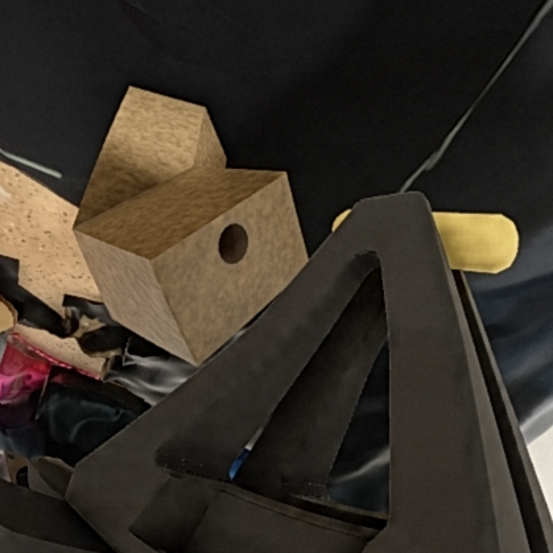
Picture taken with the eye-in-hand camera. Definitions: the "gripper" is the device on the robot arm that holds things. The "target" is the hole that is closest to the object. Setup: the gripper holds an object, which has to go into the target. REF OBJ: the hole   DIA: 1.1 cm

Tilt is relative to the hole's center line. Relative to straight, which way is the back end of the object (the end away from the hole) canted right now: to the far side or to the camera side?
Camera side
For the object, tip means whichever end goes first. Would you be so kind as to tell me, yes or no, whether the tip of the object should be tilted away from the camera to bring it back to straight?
No
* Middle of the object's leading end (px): (340, 230)
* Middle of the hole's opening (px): (233, 243)
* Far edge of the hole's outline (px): (248, 246)
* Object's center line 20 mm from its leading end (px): (419, 238)
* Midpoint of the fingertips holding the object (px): (403, 214)
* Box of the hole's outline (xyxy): [218, 223, 248, 264]
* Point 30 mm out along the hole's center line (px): (327, 261)
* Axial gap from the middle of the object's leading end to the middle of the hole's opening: 32 mm
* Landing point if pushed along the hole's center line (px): (236, 216)
